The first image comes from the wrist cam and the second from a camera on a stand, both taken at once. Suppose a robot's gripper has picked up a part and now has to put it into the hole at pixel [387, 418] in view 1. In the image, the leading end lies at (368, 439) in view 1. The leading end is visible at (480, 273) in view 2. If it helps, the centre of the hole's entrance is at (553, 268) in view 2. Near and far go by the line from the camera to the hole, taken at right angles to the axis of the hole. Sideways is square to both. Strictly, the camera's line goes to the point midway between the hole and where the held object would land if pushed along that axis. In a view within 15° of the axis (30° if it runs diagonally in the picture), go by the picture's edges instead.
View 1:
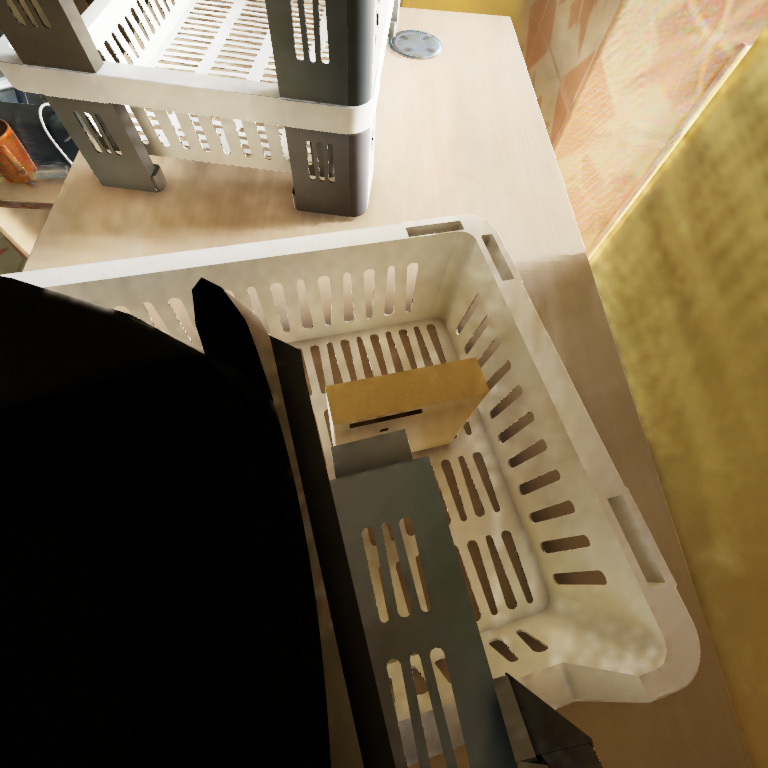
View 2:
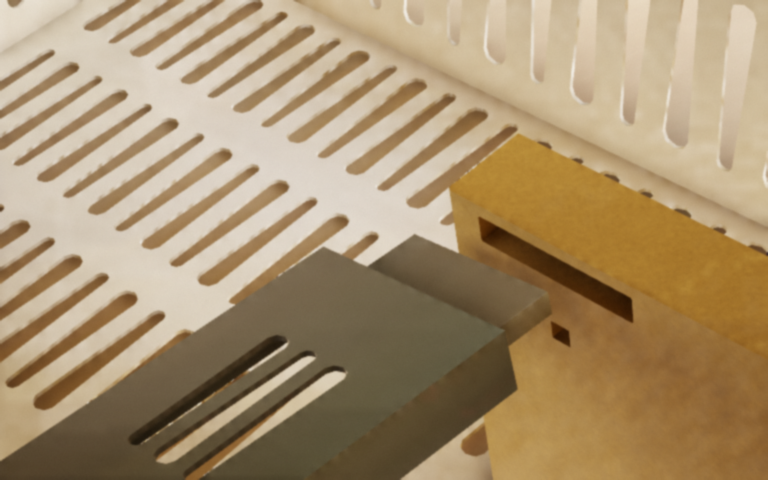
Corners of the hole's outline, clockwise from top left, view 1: (349, 424), (424, 408), (422, 412), (349, 428)
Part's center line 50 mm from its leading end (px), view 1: (391, 543)
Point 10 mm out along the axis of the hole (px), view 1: (392, 436)
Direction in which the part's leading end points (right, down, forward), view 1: [-0.22, -0.86, 0.45]
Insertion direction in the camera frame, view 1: [-0.25, -0.88, 0.40]
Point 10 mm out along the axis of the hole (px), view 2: (519, 296)
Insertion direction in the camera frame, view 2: [0.70, -0.54, 0.46]
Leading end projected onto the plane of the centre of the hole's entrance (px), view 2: (509, 249)
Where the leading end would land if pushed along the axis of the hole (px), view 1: (364, 424)
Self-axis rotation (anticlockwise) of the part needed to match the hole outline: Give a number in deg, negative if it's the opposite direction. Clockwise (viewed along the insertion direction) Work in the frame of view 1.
-9
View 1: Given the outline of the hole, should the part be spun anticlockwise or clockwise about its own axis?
Clockwise
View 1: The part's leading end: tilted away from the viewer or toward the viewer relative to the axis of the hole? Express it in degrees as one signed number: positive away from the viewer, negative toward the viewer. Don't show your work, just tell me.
3
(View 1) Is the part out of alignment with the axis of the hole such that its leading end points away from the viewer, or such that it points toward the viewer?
Away
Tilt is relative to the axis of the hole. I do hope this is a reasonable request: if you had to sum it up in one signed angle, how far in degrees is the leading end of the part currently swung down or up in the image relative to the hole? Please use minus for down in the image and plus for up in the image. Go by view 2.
-3°
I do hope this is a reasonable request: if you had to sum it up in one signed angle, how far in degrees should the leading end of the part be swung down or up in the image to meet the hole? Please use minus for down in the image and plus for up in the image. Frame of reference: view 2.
+3°
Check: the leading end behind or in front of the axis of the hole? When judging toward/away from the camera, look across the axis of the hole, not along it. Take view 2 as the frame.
Behind
